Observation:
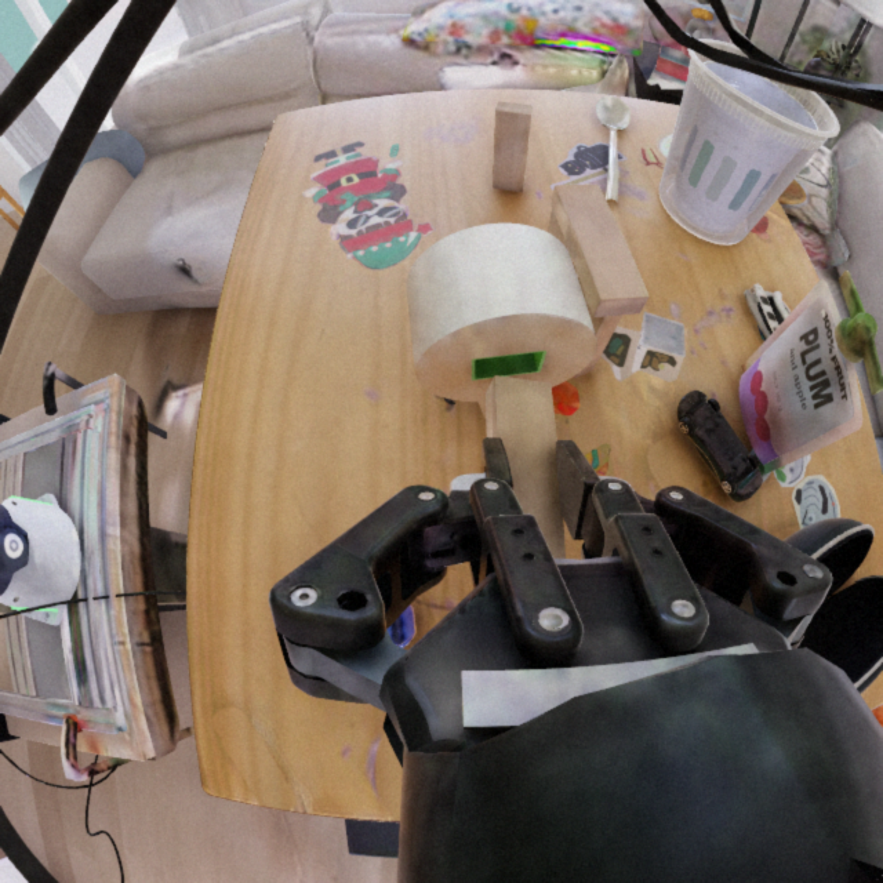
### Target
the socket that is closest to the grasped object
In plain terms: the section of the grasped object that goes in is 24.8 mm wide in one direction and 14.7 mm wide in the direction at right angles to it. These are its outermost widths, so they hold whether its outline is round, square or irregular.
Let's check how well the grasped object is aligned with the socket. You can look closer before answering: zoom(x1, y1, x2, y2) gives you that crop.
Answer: zoom(360, 320, 630, 590)
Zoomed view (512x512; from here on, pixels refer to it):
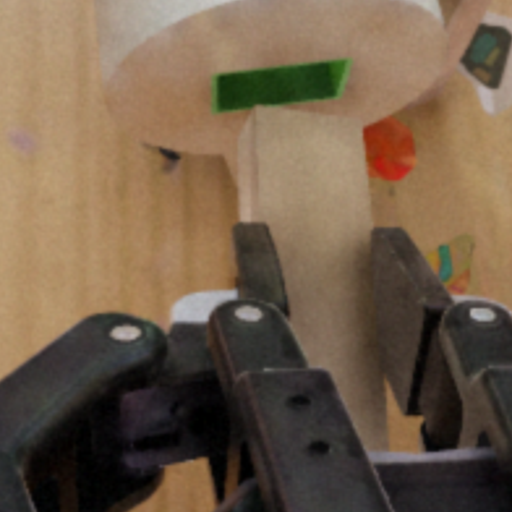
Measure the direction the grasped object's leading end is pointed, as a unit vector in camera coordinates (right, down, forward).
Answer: [0.02, -0.90, 0.43]
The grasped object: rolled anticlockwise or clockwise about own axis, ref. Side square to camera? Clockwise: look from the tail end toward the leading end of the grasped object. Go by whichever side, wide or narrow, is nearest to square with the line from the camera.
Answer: Clockwise
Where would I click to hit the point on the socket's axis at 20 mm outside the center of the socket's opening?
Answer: [295, 166]
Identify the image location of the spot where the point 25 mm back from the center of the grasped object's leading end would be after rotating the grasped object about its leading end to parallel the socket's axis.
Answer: [318, 235]
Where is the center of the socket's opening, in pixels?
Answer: [280, 86]
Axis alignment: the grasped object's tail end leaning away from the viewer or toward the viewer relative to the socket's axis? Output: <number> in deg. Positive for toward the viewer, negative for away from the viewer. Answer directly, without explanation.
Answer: 10
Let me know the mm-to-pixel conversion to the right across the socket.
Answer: 4.3
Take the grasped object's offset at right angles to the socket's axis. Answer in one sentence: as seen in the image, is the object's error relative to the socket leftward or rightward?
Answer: Its error is rightward.
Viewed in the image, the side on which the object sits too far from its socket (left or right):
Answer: Right
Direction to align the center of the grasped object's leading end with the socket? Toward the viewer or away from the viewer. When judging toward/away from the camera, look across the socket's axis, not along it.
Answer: Away
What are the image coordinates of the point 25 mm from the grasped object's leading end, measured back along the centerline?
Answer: [305, 229]
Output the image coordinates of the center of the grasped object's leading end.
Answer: [298, 128]
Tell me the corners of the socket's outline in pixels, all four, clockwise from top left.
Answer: [217, 75], [347, 59], [336, 97], [217, 112]
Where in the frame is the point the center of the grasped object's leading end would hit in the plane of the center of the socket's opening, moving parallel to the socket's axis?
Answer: [288, 79]
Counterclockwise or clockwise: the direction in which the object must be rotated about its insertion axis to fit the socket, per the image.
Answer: counterclockwise
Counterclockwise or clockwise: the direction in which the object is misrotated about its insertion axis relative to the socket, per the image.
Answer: clockwise
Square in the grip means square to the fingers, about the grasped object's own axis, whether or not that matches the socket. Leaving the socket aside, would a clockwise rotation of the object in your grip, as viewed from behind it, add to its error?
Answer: Yes
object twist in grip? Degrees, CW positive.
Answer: +10°
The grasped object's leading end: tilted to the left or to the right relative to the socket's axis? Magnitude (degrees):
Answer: 6° right
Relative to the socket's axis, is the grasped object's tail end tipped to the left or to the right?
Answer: Left
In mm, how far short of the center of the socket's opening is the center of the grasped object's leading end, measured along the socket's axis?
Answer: 12 mm
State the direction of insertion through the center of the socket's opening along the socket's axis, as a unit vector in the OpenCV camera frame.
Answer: [-0.12, -0.95, 0.30]
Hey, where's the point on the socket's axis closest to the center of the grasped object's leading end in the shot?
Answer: [289, 135]
